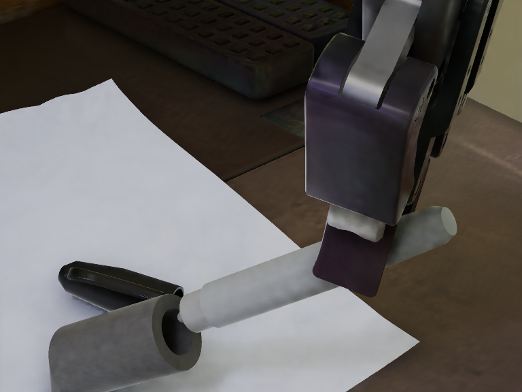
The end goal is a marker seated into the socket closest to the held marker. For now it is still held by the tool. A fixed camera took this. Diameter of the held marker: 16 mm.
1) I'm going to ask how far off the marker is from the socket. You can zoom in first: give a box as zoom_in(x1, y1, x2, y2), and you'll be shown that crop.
zoom_in(120, 202, 310, 392)
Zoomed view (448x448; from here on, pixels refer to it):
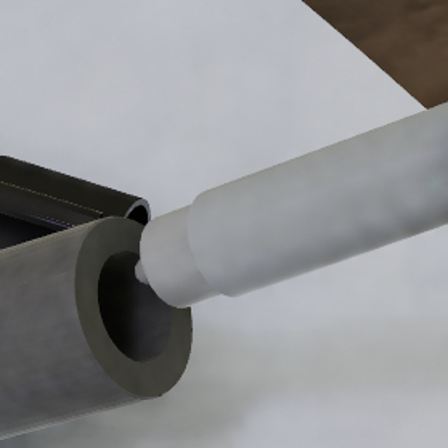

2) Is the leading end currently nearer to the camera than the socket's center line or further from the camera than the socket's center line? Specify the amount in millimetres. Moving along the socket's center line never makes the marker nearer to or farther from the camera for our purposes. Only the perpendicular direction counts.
further, 1 mm

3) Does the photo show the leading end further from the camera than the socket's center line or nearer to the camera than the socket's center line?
further

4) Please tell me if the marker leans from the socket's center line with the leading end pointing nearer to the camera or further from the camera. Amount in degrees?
further, 1 deg

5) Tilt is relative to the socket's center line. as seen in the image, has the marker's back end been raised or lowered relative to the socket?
it's been raised.

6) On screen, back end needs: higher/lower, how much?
Lower, 2°
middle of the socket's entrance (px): [134, 306]
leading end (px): [138, 274]
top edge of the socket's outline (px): [119, 251]
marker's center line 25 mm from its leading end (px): [270, 227]
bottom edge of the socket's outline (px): [150, 361]
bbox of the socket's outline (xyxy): [97, 250, 170, 362]
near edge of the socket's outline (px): [100, 316]
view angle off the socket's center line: 53 deg
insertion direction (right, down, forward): [-0.80, 0.28, 0.53]
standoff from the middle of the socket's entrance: 2 mm
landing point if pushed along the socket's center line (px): [130, 276]
